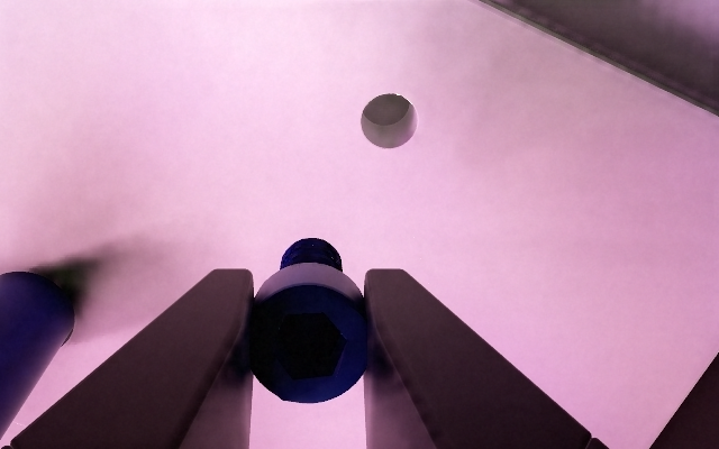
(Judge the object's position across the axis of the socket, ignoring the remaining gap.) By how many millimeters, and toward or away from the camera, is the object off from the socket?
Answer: 12.1 mm away from the camera.
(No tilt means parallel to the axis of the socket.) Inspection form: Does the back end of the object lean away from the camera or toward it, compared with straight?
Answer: The back end leans 10° toward the camera.
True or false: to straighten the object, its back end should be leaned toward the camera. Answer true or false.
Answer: false
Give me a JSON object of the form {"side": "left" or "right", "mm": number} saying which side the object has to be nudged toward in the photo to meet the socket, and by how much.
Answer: {"side": "right", "mm": 12.4}
